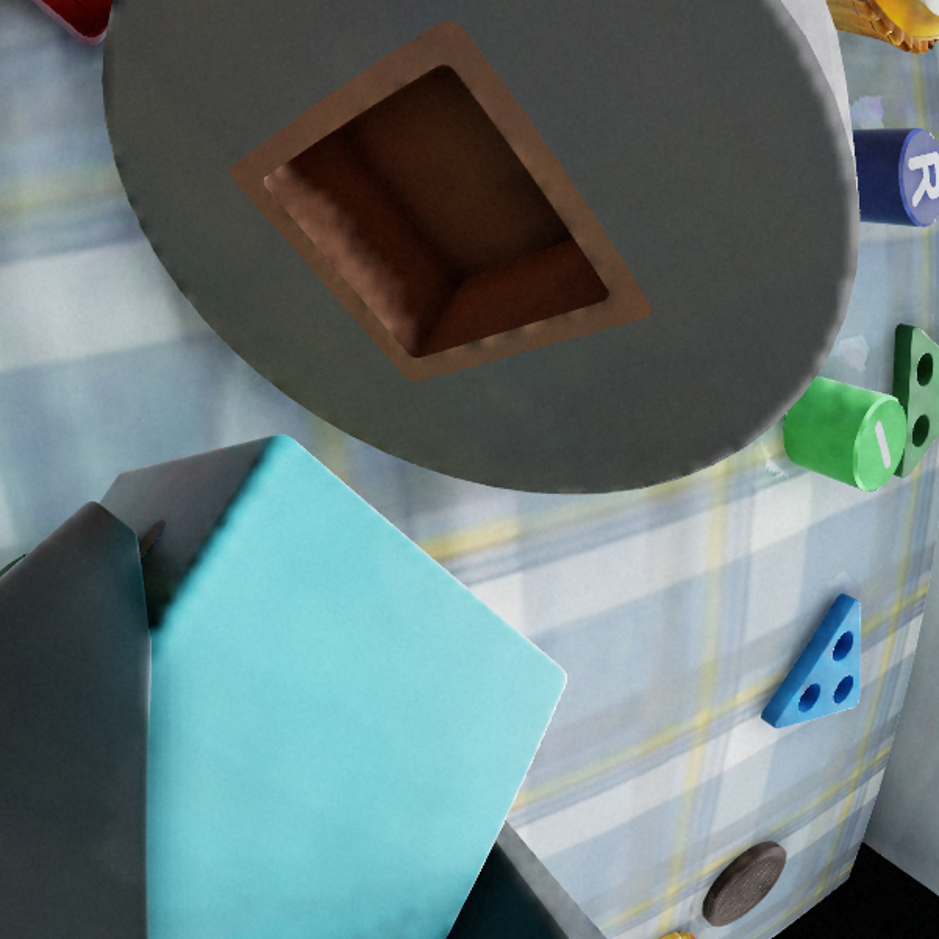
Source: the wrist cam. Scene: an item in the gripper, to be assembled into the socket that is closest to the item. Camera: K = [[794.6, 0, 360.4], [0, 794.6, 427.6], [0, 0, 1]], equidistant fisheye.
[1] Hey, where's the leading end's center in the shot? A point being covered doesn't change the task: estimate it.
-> (328, 565)
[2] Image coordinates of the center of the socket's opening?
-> (428, 232)
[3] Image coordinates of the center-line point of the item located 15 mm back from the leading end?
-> (234, 730)
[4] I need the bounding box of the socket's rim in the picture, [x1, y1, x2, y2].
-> [259, 60, 613, 360]
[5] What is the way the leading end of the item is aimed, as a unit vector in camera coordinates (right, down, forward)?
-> [0.46, -0.77, 0.44]
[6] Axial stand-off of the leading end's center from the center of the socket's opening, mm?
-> 44 mm
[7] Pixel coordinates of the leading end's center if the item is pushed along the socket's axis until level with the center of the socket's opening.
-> (506, 242)
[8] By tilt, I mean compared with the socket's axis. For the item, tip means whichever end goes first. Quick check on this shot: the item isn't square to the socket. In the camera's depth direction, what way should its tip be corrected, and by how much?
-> Away from the camera, 7°
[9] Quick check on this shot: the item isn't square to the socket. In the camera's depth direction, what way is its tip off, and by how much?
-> Toward the camera, 7°
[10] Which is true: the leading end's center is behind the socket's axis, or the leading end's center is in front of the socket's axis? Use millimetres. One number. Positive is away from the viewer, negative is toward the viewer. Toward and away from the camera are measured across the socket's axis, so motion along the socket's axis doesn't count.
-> -5
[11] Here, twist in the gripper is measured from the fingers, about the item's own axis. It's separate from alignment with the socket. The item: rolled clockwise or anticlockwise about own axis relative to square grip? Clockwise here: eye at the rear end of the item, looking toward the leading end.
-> Anticlockwise
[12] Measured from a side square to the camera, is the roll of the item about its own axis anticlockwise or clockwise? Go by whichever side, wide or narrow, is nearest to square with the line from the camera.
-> Clockwise
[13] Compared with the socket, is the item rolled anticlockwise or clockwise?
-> Anticlockwise
